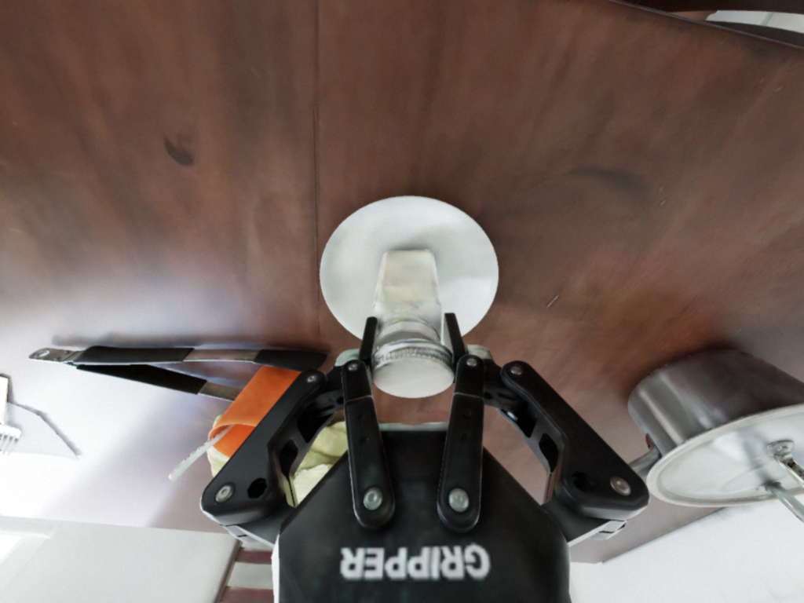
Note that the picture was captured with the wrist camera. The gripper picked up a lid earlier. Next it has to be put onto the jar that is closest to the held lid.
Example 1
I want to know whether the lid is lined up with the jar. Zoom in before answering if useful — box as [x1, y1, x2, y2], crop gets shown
[350, 270, 480, 400]
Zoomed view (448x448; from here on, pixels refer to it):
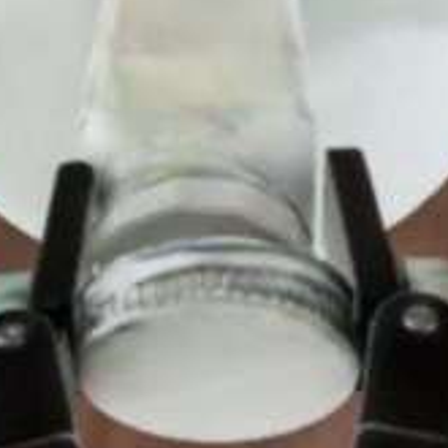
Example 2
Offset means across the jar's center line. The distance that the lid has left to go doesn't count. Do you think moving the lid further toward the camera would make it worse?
Yes
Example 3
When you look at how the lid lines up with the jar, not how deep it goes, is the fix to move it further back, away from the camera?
Yes
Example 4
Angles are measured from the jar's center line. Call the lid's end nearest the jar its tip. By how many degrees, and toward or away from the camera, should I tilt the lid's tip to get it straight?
11 degrees, away from the camera.
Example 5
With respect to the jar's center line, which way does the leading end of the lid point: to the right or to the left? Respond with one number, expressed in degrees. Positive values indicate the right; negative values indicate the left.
0
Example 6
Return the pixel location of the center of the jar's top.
(199, 293)
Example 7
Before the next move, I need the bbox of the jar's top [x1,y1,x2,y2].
[83, 204, 317, 371]
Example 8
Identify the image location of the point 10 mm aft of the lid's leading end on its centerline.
(216, 379)
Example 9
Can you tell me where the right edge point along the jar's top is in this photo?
(317, 294)
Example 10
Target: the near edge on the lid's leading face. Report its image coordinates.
(217, 232)
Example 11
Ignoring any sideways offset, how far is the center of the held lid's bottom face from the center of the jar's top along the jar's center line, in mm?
7.3 mm
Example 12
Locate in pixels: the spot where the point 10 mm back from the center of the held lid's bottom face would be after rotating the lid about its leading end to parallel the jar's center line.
(216, 372)
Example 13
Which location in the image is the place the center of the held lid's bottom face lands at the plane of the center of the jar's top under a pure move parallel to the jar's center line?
(215, 286)
